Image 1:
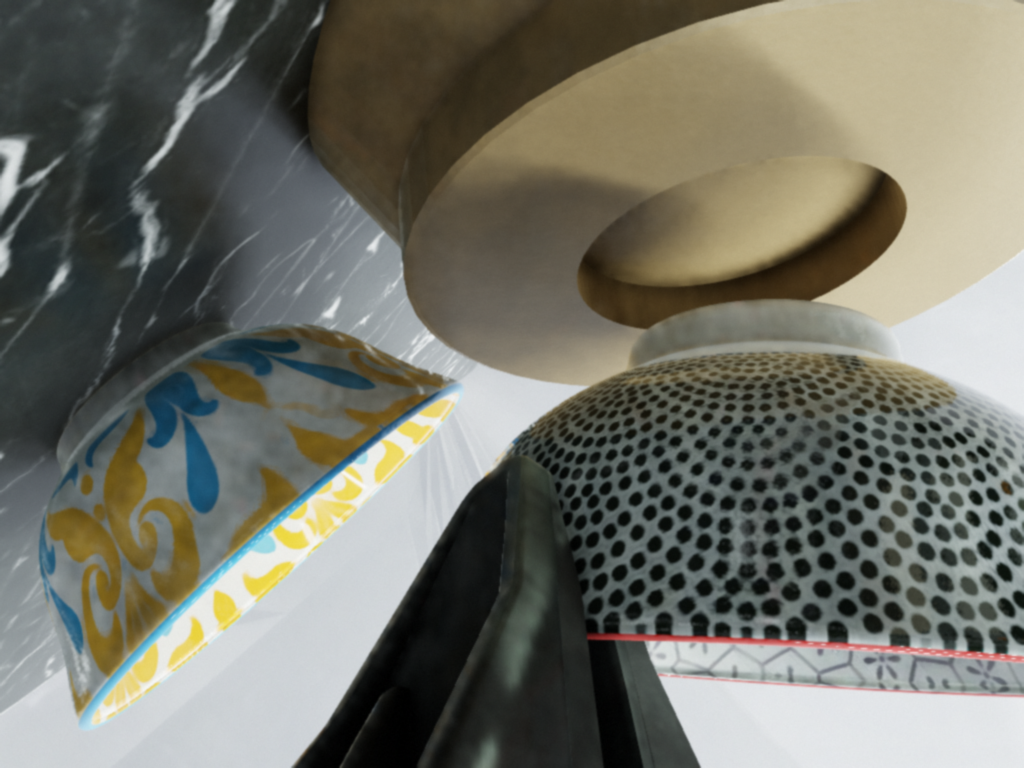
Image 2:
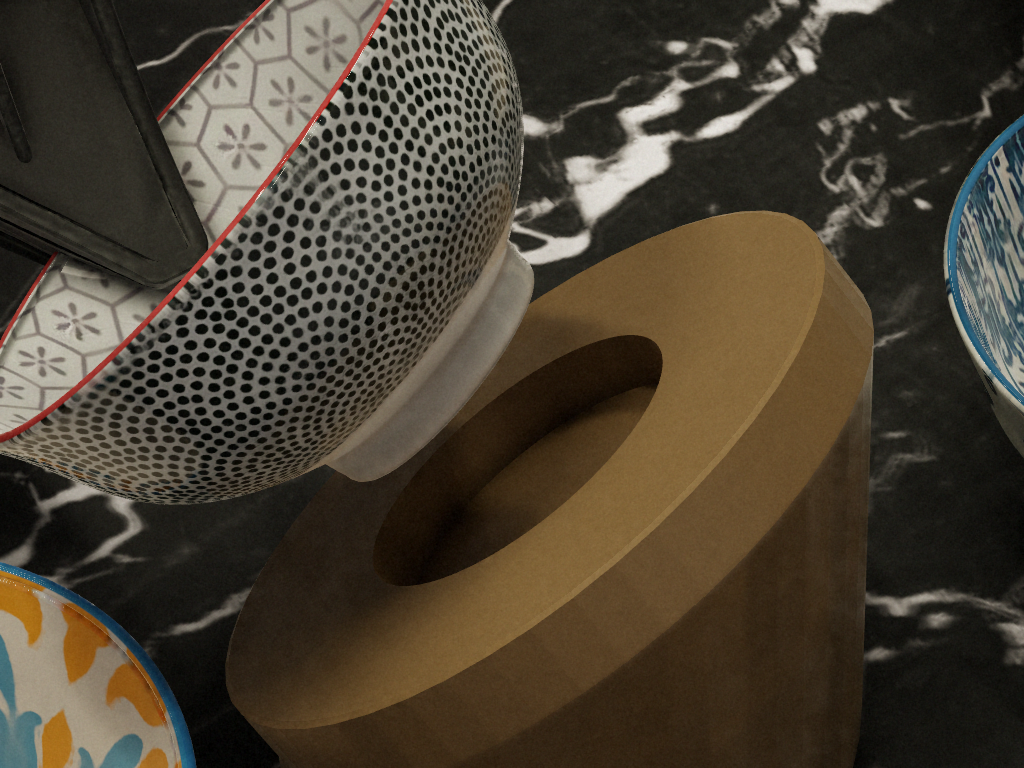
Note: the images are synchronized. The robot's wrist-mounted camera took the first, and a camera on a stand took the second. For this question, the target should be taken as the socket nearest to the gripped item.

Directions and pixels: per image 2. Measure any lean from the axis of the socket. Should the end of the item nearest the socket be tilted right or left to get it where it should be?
left

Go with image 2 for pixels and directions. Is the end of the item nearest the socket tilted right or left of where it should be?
right

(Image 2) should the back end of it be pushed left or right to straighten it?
right

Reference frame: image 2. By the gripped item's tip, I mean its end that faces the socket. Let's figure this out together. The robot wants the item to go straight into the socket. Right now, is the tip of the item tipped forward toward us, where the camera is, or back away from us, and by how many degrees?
Forward toward us, 3 degrees.

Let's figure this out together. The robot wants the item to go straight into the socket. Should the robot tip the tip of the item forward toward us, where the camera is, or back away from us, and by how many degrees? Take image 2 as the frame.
Back away from us, 3 degrees.

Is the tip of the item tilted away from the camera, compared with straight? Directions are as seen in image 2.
No
